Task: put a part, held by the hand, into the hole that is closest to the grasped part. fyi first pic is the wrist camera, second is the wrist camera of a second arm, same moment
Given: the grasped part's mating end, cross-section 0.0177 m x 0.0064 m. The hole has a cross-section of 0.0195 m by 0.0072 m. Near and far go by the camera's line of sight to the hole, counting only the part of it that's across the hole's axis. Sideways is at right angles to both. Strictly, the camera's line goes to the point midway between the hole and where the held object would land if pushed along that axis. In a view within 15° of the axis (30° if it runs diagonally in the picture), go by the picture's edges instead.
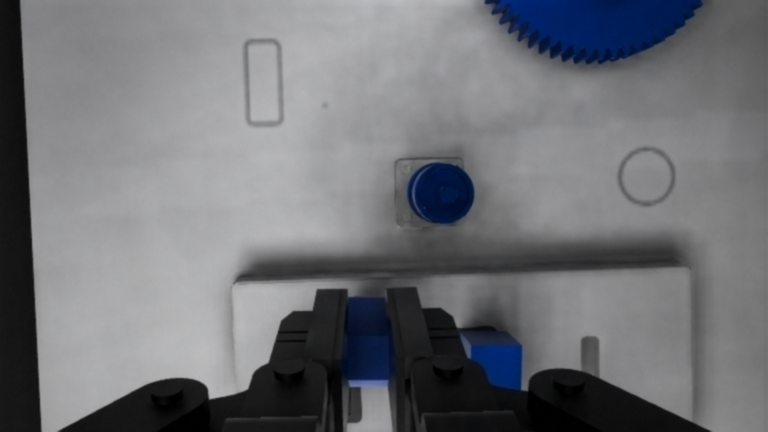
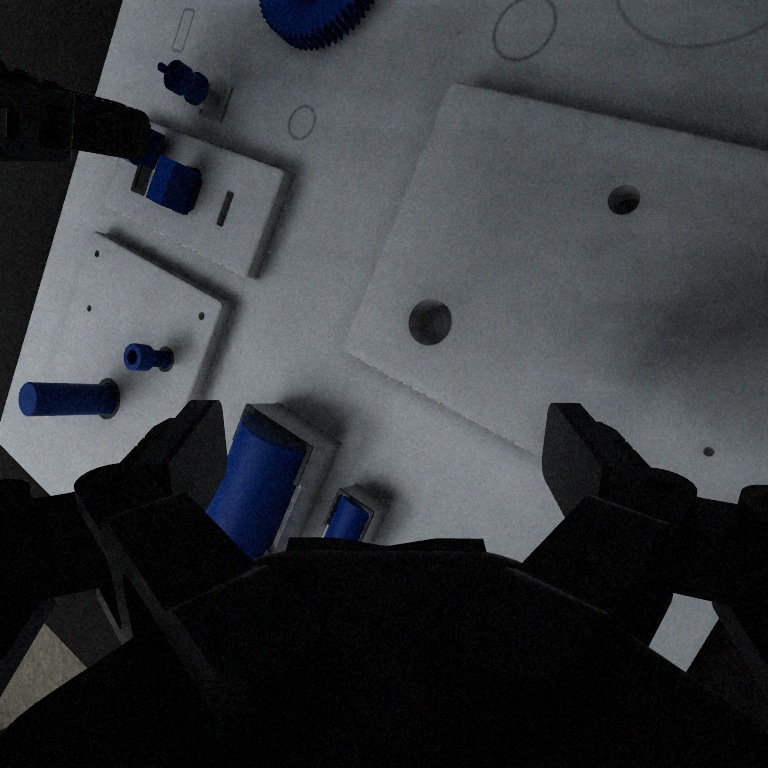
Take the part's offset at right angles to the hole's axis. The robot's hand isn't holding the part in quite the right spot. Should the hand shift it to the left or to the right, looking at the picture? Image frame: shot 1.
It should shift it to the left.

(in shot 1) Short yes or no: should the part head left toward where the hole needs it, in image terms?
Yes

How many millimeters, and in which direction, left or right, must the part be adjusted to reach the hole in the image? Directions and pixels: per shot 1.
8 mm, left

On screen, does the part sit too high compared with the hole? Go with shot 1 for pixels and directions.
Yes

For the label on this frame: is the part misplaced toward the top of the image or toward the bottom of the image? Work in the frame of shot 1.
Top

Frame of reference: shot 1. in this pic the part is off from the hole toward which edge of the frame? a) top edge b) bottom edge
a
